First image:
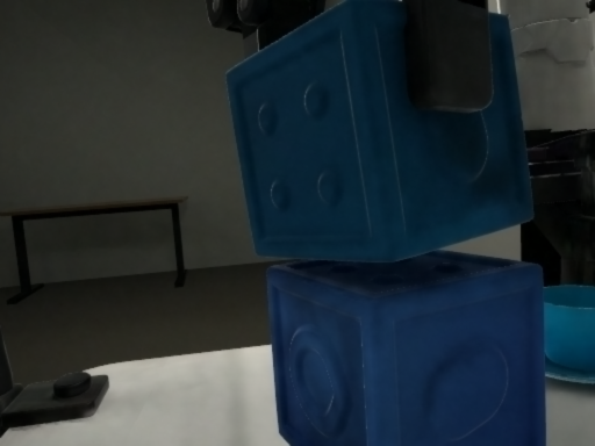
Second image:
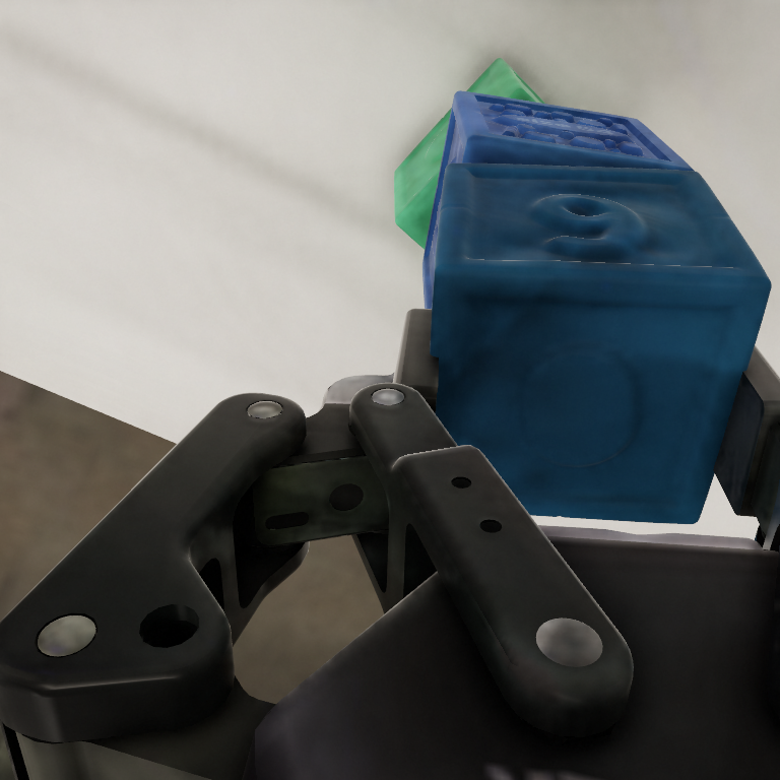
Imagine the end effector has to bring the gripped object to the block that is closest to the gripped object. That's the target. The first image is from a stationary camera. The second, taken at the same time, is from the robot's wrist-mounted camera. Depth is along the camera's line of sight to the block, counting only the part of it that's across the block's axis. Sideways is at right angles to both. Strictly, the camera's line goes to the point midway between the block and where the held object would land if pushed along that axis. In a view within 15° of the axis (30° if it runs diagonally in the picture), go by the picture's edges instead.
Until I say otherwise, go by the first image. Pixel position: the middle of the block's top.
(393, 264)
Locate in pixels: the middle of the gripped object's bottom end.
(388, 240)
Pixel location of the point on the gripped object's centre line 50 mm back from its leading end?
(361, 57)
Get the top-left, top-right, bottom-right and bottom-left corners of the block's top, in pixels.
(263, 265), (405, 243), (546, 262), (371, 300)
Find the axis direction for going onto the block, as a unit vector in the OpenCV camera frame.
[0.07, 0.99, 0.10]
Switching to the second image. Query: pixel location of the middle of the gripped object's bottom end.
(555, 277)
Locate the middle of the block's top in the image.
(554, 264)
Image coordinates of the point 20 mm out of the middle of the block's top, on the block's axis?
(569, 299)
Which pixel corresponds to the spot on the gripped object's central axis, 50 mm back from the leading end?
(578, 398)
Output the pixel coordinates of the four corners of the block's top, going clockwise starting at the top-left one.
(467, 134), (701, 171), (628, 375), (425, 346)
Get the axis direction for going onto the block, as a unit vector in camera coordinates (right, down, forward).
[0.01, -0.52, 0.86]
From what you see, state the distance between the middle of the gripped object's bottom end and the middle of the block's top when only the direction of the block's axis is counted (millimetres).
6.6 mm
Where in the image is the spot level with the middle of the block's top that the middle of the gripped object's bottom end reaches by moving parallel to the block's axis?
(551, 266)
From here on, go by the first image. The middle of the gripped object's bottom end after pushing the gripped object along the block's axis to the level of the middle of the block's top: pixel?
(389, 264)
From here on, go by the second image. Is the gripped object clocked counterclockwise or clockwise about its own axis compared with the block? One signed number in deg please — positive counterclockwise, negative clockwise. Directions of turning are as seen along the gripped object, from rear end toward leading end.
8.1
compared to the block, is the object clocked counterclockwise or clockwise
counterclockwise
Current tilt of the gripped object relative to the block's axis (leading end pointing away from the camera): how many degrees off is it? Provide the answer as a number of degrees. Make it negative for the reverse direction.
-0.8
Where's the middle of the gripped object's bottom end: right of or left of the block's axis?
Left
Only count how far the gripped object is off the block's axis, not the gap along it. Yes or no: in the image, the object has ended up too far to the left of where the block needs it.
Yes
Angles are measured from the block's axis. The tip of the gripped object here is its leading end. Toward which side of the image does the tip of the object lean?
Right
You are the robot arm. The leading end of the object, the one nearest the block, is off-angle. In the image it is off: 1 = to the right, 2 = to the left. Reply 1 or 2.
1
